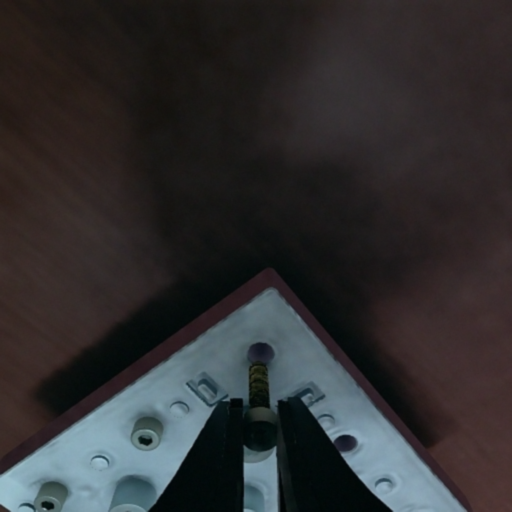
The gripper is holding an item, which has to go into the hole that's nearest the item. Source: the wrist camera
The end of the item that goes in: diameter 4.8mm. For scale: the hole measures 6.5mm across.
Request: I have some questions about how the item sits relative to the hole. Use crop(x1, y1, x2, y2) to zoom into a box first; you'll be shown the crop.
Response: crop(200, 310, 380, 490)
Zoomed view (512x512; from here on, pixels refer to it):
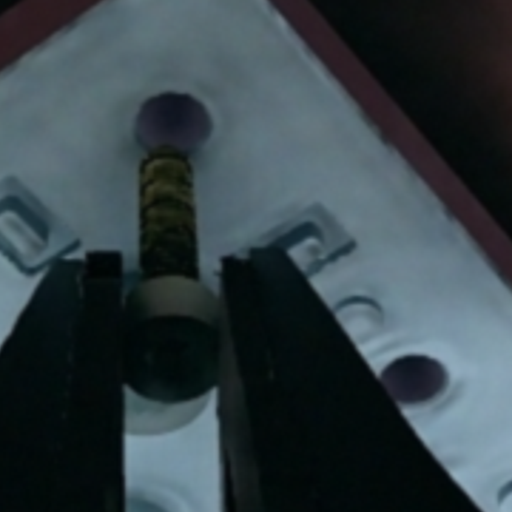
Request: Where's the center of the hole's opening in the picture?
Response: [172, 125]
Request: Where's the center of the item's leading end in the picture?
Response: [164, 161]
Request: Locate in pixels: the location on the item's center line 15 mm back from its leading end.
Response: [168, 272]
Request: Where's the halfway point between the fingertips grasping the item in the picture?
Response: [171, 321]
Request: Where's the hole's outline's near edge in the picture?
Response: [171, 94]
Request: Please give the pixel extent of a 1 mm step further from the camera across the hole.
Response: 9.2
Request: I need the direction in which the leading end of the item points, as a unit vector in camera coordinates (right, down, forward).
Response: [-0.02, -0.35, 0.94]
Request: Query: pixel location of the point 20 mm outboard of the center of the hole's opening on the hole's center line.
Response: [176, 283]
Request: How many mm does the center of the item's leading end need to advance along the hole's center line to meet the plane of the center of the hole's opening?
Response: 0.8 mm
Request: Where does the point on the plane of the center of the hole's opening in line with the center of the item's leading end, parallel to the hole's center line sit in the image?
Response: [164, 156]
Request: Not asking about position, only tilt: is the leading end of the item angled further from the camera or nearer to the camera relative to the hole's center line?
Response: further
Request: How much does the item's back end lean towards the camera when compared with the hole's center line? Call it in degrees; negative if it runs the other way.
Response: 2
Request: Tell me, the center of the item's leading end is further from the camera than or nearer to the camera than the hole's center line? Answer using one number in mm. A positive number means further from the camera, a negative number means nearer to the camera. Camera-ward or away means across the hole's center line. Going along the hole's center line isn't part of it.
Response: 3.4
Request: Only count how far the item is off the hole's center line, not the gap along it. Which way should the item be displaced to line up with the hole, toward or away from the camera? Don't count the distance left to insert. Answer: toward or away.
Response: toward
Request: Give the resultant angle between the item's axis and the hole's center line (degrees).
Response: 3 degrees
